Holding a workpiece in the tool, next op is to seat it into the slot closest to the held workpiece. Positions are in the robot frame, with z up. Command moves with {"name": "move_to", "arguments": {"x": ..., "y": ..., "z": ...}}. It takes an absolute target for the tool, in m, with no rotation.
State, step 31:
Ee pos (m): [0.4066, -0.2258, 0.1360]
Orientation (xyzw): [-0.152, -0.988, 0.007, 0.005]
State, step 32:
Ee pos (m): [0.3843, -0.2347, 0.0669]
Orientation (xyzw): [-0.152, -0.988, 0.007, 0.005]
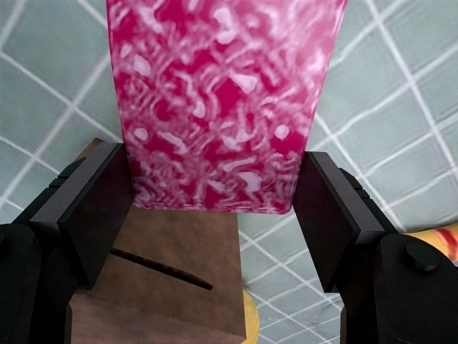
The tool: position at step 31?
[0.4066, -0.2258, 0.1360]
